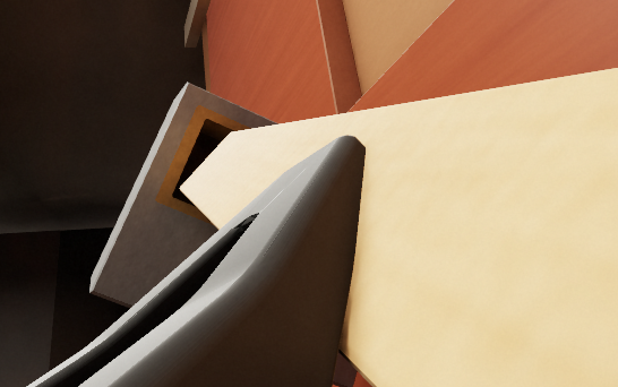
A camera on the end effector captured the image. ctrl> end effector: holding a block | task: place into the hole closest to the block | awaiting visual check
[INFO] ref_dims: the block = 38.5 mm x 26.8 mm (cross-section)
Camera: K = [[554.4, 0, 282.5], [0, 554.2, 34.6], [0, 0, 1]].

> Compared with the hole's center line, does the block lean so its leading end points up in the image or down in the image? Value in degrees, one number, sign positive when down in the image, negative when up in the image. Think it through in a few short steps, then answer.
Leading end at (244, 196)
50 mm back along its center line: (277, 211)
If it were straight, that would be at (287, 195)
The difference has a component of 16.5 px down in the image
At about 3.83 px/mm, that's 16.5 / 3.83 = 4.3 mm
Its tail end leans asin(4.3 / 50) = 5° that way, so its leading end points up in the image
Final answer: -5
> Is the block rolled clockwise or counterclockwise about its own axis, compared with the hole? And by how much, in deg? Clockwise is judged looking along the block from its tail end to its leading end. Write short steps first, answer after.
Across its leading end, its midline runs from (218, 226) to (269, 167)
Matched to the hole, that would run from (229, 233) to (258, 160)
So it's rolled about 20° clockwise
Final answer: Clockwise, 20 degrees
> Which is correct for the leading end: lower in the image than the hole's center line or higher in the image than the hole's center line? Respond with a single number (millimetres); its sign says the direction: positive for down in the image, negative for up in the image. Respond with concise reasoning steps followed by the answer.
Leading end at (244, 196), hole at (241, 178)
Gap along the axis ≈ 3.6 mm
Pushed straight in, it lands at (241, 196)
Its miss has a component of 17.7 px down in the image
Scale that way ≈ 2.84 px/mm
Offset = 17.7 / 2.84 = 6.2 mm
Final answer: 6.2
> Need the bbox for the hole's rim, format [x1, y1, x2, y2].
[171, 117, 305, 240]
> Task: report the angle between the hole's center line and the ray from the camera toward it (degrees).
14 degrees
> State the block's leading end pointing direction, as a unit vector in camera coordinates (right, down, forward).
[-0.25, 0.19, 0.95]
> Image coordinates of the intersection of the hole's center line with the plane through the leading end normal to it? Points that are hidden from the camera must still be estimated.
(243, 178)
